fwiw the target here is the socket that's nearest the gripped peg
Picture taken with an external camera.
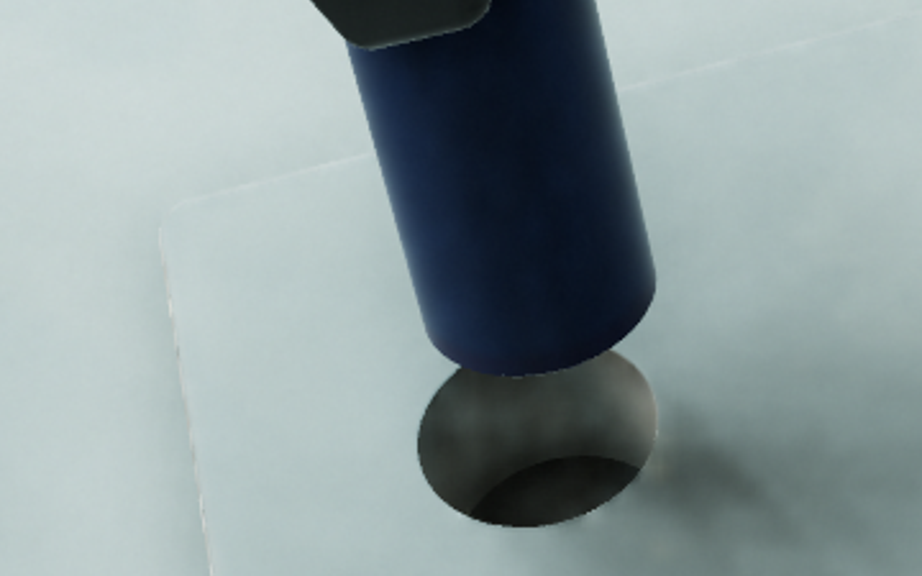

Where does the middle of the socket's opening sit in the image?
(537, 429)
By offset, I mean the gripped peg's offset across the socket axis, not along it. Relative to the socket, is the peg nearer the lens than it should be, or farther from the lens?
Farther
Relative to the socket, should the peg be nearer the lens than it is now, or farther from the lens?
Nearer
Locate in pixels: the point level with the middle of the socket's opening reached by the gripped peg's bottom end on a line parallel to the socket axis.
(567, 404)
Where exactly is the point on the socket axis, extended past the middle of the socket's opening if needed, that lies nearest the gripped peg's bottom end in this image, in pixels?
(508, 326)
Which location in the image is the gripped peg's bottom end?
(540, 301)
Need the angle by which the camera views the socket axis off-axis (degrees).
40.2 deg
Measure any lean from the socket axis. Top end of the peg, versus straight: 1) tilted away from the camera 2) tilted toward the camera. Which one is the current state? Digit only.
1
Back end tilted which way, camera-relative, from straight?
Away from the camera.
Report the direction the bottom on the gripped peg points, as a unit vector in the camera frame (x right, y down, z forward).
[0.22, 0.72, 0.65]
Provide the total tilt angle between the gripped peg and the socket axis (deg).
8.6 deg
